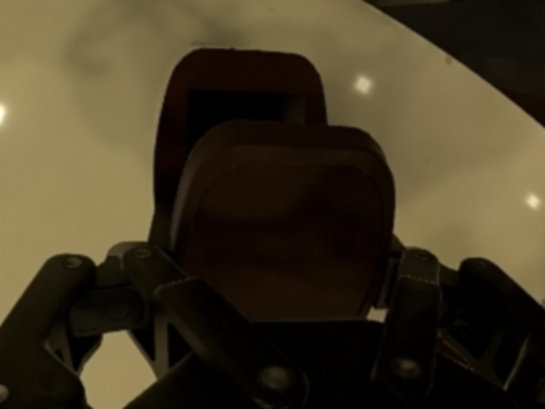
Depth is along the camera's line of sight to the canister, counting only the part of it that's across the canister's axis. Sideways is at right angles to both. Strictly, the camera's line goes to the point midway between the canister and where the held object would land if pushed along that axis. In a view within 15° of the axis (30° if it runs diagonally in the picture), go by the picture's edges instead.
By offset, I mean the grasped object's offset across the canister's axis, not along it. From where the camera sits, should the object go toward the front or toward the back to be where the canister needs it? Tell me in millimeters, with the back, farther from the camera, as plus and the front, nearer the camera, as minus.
-22.1 mm

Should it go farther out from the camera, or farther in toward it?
Farther in toward the camera, 22.1 mm.

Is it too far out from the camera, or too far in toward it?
Too far out from the camera, 22.1 mm.

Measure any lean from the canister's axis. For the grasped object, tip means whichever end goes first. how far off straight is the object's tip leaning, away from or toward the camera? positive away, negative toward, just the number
-6°

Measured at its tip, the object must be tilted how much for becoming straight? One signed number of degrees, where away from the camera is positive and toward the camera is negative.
+6°

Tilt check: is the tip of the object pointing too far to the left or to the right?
right

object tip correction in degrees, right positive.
-10

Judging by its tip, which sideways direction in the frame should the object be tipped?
Left
